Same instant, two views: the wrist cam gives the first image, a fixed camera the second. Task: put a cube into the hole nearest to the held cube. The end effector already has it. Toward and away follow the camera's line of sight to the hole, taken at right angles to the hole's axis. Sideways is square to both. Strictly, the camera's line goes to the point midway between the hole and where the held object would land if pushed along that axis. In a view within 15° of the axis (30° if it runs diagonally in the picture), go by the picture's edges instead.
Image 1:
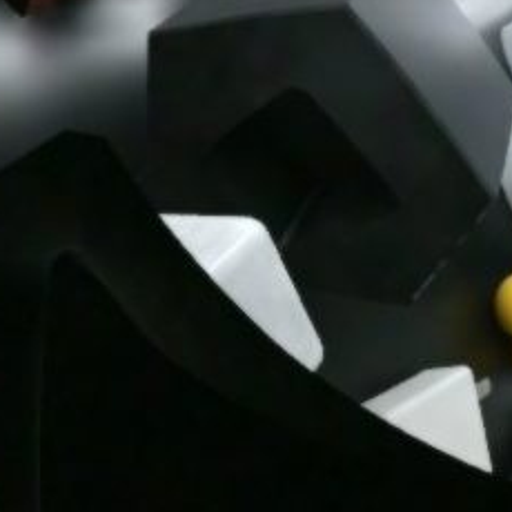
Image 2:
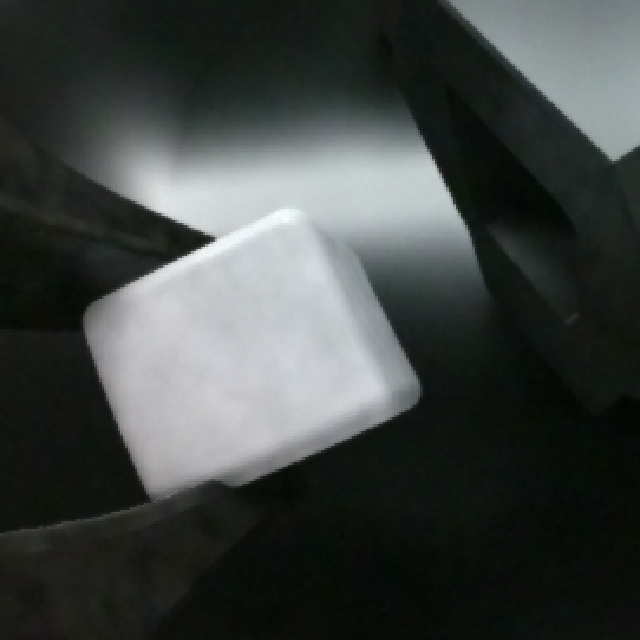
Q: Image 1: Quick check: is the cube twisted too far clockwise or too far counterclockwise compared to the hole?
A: clockwise

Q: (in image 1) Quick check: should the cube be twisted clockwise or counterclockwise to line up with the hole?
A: counterclockwise

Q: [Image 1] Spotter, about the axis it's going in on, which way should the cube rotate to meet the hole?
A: Counterclockwise

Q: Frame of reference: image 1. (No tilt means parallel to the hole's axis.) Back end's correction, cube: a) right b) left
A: a

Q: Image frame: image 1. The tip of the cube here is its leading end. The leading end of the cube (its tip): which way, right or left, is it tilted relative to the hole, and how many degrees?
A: Right, 9°
